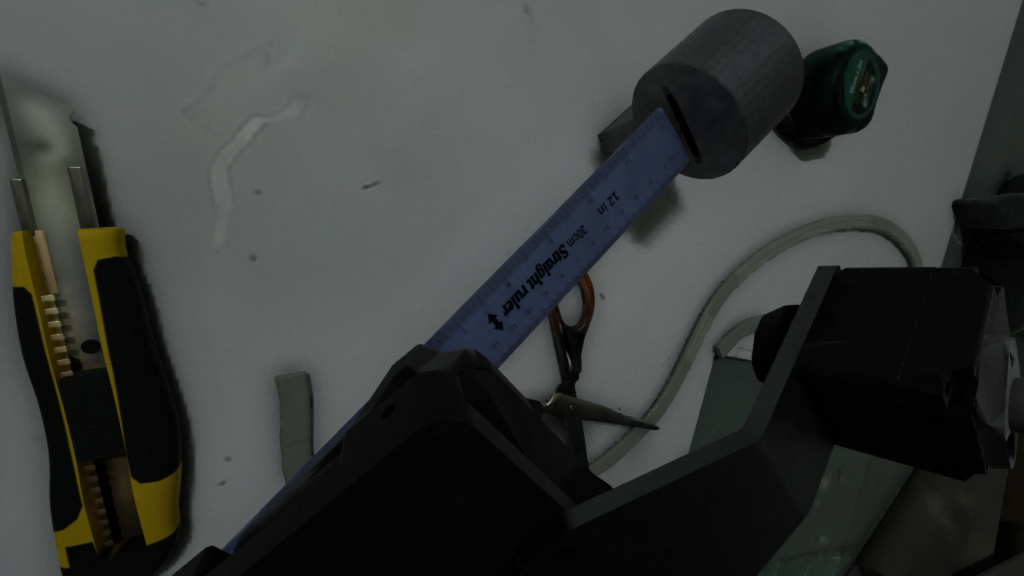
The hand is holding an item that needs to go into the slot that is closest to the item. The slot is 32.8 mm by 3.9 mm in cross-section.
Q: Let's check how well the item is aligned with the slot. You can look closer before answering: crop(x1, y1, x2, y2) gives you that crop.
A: crop(520, 0, 780, 260)
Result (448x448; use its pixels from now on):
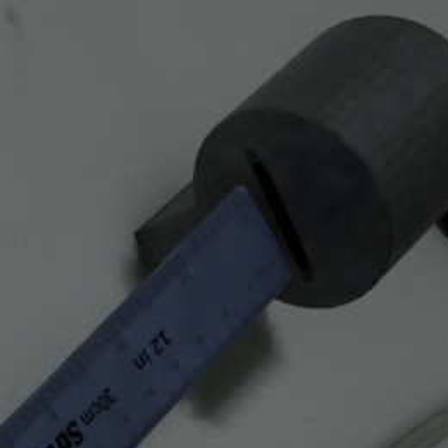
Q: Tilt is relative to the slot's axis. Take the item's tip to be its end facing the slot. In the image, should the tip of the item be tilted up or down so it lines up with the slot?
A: down
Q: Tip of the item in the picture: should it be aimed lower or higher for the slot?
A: lower
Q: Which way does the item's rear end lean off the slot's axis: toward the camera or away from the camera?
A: Away
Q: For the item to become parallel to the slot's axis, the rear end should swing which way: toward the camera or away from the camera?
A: Toward
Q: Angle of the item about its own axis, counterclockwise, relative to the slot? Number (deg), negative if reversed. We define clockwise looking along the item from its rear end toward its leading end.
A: 1
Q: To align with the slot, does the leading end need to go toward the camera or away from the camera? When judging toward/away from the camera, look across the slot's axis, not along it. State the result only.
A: Toward
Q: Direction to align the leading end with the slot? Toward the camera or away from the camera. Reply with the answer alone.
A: Toward
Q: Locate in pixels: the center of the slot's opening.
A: (282, 217)
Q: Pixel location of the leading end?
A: (269, 230)
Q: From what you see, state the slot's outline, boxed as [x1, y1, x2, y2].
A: [253, 163, 307, 269]
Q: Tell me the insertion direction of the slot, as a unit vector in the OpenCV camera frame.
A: [0.71, -0.67, 0.22]
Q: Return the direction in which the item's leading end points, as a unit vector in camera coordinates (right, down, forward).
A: [0.68, -0.71, 0.19]
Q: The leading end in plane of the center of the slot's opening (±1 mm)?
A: No
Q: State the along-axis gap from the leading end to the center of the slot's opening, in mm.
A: 4.3 mm
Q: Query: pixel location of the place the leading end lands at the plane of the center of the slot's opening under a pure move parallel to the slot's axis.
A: (279, 220)
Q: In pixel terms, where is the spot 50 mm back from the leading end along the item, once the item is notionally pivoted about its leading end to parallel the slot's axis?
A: (146, 348)
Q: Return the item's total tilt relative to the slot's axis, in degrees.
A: 3 degrees
